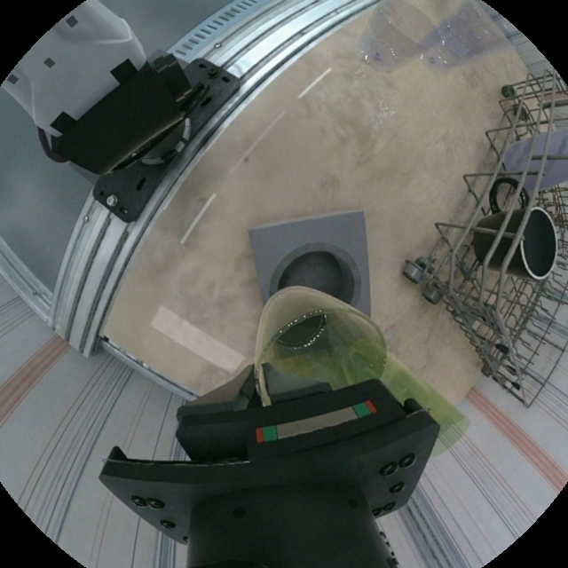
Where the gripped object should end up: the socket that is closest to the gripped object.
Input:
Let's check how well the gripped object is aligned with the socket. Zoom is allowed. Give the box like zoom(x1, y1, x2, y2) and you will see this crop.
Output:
zoom(180, 210, 410, 440)
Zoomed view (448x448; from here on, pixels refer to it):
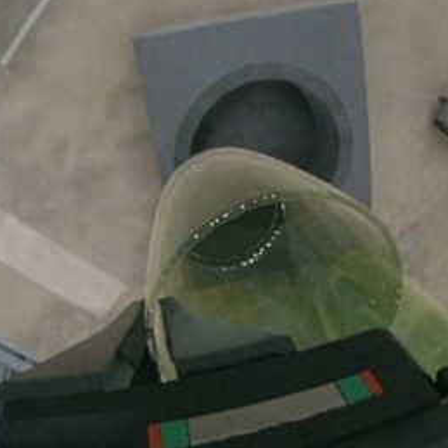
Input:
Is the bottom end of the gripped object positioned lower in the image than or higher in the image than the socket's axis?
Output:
Lower
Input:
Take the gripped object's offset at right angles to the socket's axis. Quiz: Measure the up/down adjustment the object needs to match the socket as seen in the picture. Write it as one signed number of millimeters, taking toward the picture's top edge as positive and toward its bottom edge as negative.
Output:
+21.4 mm
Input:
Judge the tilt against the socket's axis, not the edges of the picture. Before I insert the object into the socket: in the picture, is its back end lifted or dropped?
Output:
Lifted
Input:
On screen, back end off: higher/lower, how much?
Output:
Higher, 3°
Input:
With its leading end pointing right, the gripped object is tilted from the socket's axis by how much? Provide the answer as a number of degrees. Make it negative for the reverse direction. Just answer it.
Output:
-1
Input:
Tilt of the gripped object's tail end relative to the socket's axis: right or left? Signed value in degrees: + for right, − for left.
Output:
1
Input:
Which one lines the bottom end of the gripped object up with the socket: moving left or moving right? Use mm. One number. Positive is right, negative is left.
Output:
24.3
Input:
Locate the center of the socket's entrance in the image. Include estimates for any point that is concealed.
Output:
(268, 157)
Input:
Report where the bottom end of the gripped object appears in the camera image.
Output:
(223, 210)
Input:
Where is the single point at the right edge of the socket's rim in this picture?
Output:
(339, 153)
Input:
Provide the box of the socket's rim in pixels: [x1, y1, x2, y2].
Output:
[190, 79, 339, 227]
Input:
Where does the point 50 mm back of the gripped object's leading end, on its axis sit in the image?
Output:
(251, 258)
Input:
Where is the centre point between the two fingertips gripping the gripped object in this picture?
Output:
(157, 310)
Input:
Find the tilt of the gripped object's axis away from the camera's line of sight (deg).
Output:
25°
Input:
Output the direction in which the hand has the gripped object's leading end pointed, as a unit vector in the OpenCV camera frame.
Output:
[-0.17, -0.23, 0.96]
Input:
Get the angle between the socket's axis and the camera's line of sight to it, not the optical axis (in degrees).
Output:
25°
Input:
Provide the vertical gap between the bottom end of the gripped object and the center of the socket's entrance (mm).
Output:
11.7 mm
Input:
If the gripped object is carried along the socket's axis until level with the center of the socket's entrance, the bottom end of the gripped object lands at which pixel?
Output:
(218, 200)
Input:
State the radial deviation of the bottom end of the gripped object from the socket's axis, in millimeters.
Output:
32.4 mm
